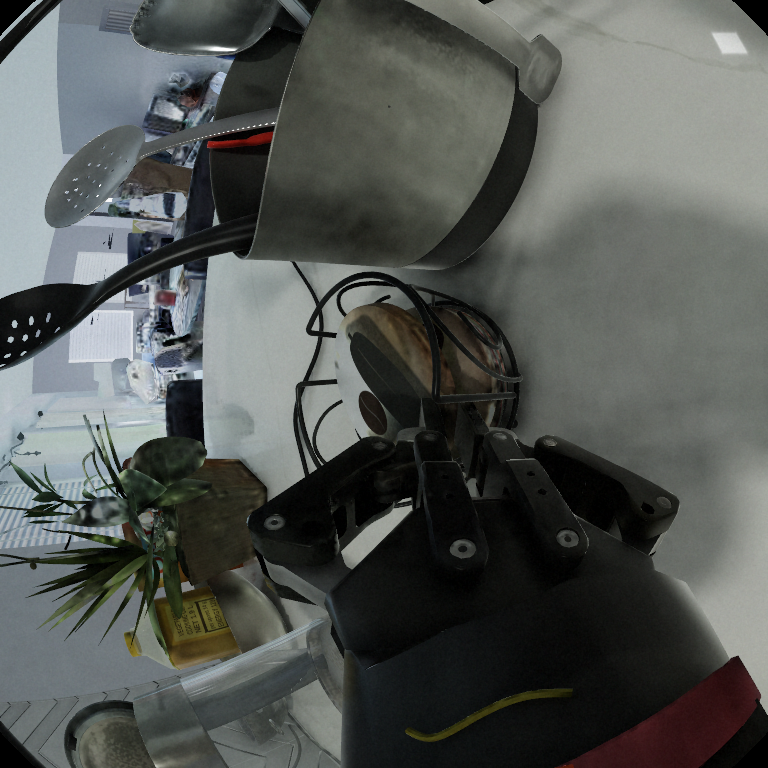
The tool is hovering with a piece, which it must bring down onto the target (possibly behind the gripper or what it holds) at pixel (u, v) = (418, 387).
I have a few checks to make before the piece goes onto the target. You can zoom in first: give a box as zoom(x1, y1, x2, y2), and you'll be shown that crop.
zoom(240, 240, 540, 540)
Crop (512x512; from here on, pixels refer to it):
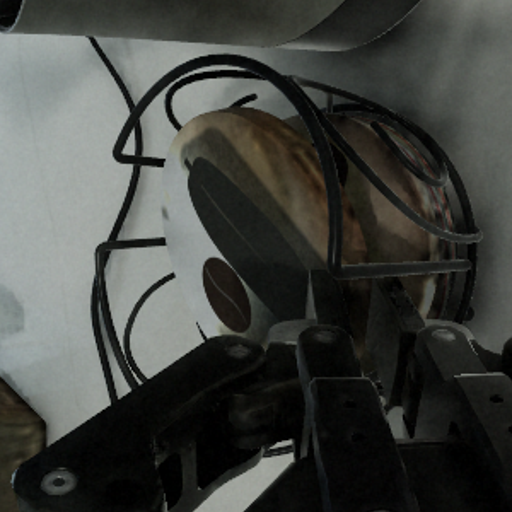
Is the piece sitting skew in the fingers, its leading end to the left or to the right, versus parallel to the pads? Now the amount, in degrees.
right, 52°
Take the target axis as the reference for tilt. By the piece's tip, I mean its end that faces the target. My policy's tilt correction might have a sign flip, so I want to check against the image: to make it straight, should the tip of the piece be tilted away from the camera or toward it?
The tip should be tilted away from the camera.
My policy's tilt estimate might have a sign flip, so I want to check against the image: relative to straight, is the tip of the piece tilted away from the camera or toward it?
The tip is tilted toward the camera.
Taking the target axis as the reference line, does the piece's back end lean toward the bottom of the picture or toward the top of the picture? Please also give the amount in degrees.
down, 15°
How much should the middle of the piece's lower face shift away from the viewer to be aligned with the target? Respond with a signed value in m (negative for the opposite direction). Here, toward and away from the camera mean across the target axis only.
-0.001
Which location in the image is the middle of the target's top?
(304, 251)
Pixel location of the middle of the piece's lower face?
(262, 253)
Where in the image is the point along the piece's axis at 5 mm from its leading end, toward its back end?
(250, 258)
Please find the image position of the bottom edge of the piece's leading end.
(301, 386)
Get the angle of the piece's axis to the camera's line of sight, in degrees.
56°
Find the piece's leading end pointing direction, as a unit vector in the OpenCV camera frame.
[0.78, -0.31, 0.54]
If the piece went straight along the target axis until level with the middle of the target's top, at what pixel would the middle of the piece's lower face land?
(303, 250)
